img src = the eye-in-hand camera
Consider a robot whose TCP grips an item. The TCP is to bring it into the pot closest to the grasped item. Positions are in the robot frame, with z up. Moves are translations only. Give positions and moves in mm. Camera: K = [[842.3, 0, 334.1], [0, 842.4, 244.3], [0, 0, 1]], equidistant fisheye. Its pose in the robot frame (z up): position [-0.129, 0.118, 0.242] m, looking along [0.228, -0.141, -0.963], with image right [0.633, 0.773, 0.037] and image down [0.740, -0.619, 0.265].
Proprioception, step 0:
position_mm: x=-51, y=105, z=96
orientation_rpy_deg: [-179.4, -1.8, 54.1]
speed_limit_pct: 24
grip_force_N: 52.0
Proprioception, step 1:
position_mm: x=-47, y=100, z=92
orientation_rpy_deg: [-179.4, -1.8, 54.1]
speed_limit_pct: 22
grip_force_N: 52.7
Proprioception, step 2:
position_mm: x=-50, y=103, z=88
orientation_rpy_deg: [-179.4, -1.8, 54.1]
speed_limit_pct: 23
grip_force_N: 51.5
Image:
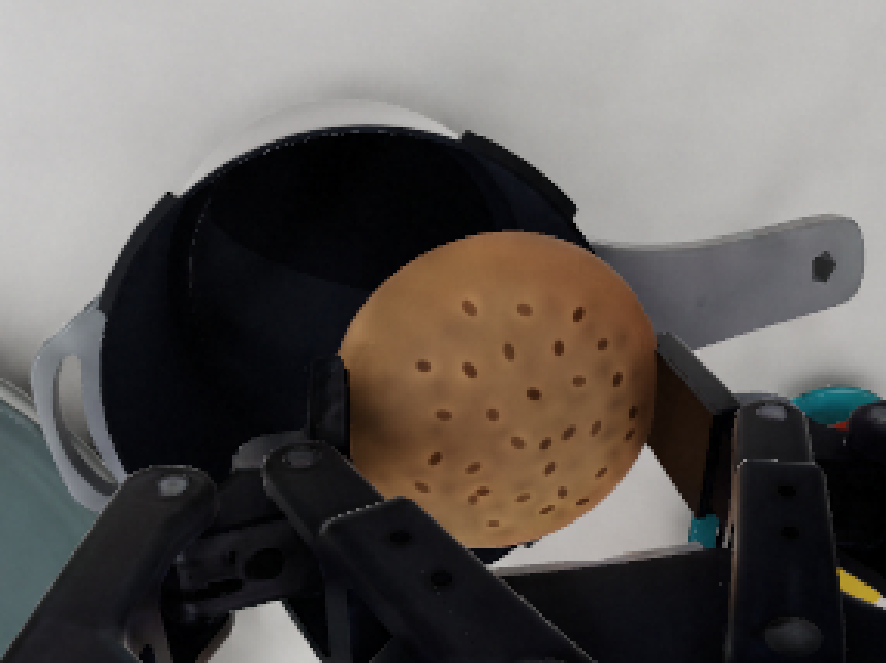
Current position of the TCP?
x=-50, y=103, z=88

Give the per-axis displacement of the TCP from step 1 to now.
x=-3, y=3, z=-4

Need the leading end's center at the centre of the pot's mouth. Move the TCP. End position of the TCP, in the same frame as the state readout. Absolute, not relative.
x=-63, y=80, z=78
